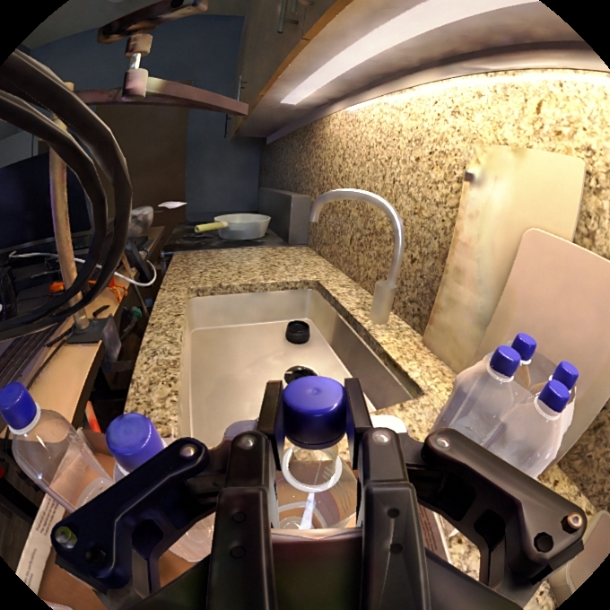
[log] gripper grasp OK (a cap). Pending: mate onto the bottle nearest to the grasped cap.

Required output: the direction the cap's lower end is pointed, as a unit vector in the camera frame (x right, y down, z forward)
[0.04, 0.95, 0.32]

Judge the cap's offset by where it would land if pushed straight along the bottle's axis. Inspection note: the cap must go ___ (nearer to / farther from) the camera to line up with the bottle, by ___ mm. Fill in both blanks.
Nearer to, 1.5 mm

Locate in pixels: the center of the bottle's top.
[316, 448]

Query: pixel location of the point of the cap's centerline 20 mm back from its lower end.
[314, 394]

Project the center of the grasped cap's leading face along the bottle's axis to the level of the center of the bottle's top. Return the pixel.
[311, 444]

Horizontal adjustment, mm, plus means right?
2.3 mm

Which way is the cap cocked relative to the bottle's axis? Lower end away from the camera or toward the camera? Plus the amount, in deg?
toward, 8°

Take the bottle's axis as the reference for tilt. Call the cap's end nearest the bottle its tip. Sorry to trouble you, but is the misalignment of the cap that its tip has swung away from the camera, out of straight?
No

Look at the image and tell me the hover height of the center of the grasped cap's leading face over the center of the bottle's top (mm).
14.4 mm

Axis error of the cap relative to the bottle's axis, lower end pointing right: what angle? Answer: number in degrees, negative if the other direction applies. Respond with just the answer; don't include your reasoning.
+8

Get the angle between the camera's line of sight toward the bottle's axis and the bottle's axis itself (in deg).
34°

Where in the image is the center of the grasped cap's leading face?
[315, 428]
